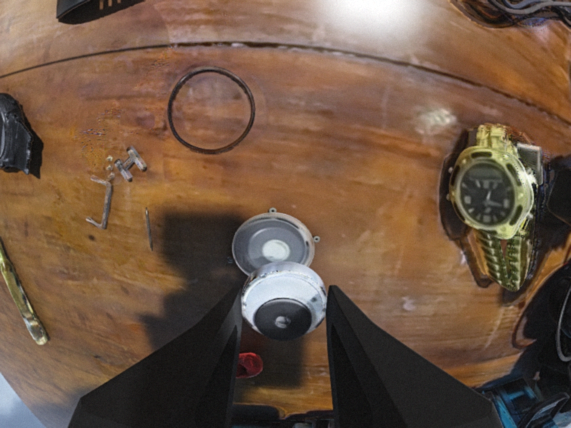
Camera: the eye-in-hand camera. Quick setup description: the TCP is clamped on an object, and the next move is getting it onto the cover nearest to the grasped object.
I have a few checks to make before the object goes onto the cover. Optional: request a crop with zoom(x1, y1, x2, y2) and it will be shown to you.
zoom(190, 180, 390, 380)
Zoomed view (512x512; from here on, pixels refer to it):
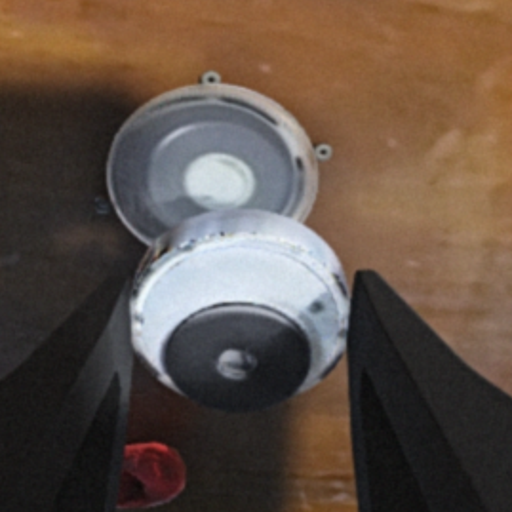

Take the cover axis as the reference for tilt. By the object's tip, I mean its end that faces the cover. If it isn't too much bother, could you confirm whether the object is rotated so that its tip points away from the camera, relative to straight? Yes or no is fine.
Yes

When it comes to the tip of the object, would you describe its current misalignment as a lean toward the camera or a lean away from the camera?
Away

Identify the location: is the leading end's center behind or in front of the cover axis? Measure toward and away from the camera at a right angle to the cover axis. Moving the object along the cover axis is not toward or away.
behind

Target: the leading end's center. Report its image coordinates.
[240, 301]

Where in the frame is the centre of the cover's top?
[217, 188]

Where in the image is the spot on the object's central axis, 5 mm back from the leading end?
[239, 320]

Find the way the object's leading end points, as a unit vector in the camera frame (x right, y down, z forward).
[0.00, -0.34, 0.94]

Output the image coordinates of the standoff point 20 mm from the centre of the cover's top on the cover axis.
[211, 244]

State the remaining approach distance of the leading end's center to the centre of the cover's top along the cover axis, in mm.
32.6 mm

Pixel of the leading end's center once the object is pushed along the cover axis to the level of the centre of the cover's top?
[244, 200]
